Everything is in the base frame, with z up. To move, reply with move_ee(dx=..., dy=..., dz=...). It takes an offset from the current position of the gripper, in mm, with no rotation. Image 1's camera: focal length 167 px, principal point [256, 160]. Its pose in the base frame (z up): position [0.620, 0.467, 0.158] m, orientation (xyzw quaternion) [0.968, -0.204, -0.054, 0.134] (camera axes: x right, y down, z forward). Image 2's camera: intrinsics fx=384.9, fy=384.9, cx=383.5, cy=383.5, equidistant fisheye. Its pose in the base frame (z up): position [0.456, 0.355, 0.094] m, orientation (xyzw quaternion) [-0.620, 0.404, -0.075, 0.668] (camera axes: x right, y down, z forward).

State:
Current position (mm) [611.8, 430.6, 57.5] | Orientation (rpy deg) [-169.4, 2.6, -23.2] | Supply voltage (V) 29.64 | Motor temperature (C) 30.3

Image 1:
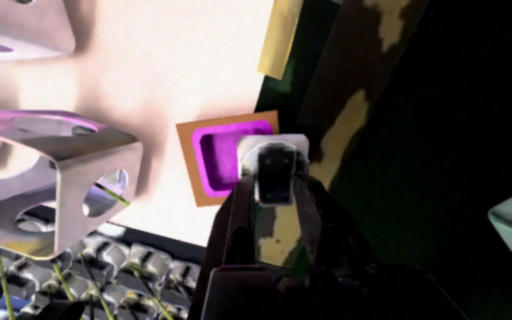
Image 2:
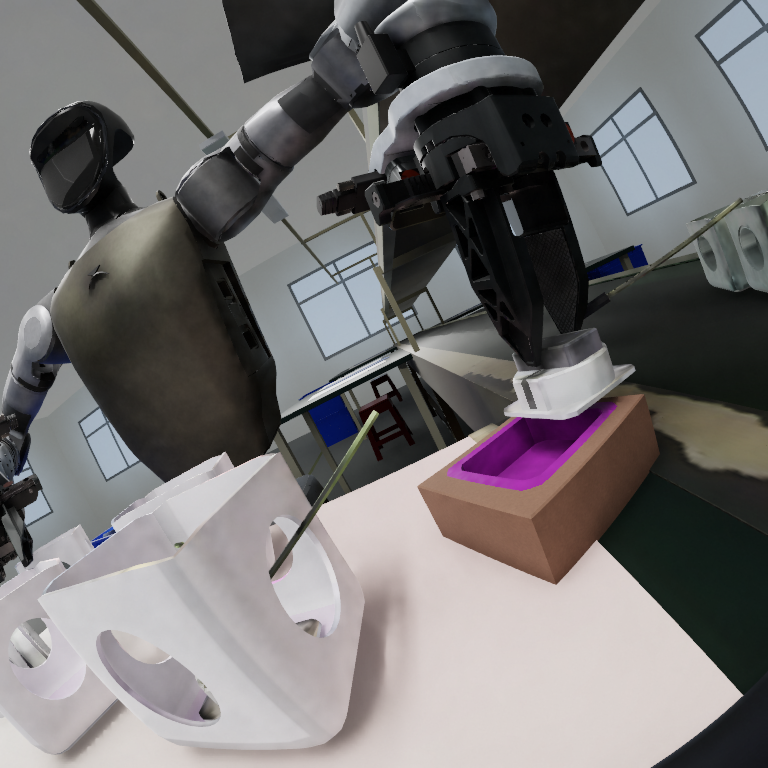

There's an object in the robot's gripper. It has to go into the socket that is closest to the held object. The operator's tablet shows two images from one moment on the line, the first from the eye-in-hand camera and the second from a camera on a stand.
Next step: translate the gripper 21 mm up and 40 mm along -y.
move_ee(dx=0.0, dy=-40.0, dz=21.0)
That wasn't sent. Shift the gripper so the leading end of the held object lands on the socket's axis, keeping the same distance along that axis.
move_ee(dx=-25.7, dy=12.8, dz=0.0)
